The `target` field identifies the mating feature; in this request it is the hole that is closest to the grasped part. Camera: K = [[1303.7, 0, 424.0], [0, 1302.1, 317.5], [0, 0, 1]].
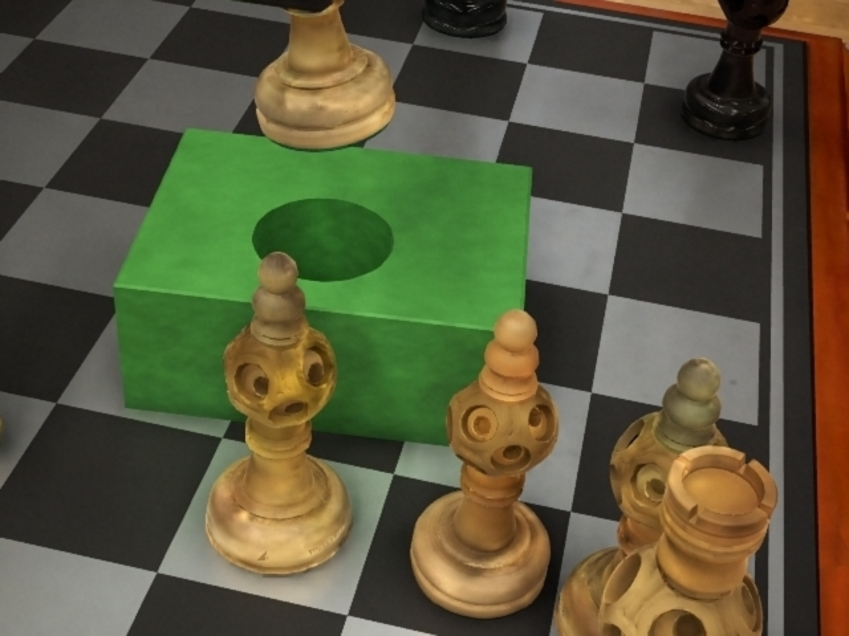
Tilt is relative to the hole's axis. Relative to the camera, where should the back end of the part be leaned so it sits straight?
Toward the camera

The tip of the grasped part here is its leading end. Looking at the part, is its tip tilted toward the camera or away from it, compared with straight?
toward

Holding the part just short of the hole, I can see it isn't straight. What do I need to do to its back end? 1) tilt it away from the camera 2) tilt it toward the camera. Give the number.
2

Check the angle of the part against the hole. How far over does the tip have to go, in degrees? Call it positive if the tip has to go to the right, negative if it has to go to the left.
-8°
